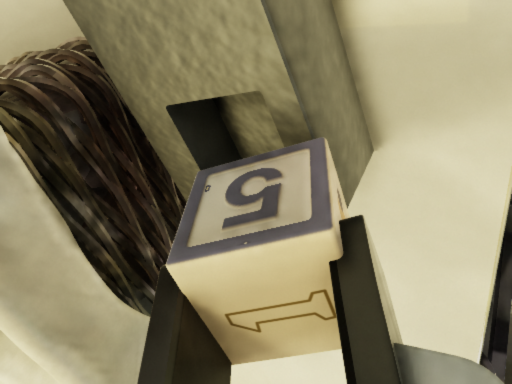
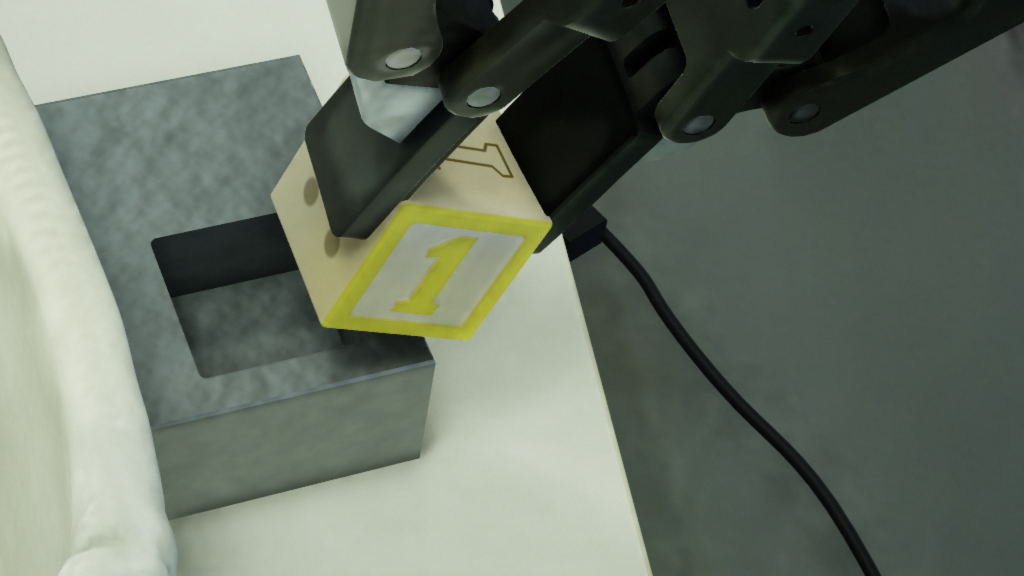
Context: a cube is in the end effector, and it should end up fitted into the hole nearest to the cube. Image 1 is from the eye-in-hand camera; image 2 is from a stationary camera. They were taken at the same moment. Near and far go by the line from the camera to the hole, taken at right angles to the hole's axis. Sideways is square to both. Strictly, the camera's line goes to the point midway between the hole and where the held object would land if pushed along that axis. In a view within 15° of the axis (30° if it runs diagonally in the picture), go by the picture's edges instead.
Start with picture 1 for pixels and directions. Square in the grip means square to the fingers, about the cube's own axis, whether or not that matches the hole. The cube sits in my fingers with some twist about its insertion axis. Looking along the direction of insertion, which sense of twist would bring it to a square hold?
Counterclockwise
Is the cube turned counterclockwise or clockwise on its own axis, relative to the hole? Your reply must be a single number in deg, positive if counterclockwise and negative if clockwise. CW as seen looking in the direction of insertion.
-2
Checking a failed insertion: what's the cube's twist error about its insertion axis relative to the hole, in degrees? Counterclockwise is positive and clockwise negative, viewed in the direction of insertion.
-2°
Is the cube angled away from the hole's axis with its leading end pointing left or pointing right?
left
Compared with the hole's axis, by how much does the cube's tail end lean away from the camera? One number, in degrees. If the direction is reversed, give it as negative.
-20
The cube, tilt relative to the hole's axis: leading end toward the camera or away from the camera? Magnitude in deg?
away, 20°
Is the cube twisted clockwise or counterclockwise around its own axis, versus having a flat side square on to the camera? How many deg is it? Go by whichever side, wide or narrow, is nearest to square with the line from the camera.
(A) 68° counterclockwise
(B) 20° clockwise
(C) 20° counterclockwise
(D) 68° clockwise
C
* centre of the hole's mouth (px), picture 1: [234, 151]
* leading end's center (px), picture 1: [279, 206]
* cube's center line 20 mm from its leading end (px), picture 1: [276, 266]
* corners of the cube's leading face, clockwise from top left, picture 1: [195, 170], [325, 134], [356, 239], [243, 263]
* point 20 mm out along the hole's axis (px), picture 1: [194, 201]
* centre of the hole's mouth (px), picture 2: [260, 289]
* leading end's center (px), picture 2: [368, 269]
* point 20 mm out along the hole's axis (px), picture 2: [266, 215]
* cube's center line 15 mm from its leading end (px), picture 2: [409, 209]
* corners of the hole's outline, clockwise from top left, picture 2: [148, 239], [317, 204], [375, 339], [201, 379]
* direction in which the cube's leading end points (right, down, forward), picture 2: [-0.49, 0.67, 0.57]
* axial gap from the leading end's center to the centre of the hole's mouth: 11.1 mm
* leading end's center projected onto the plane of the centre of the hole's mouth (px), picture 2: [363, 309]
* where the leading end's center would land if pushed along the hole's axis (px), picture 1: [297, 176]
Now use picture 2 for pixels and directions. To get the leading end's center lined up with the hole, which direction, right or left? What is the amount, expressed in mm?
left, 18.1 mm
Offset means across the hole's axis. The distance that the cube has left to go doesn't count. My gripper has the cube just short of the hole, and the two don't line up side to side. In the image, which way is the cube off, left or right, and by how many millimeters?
Right, 18.1 mm
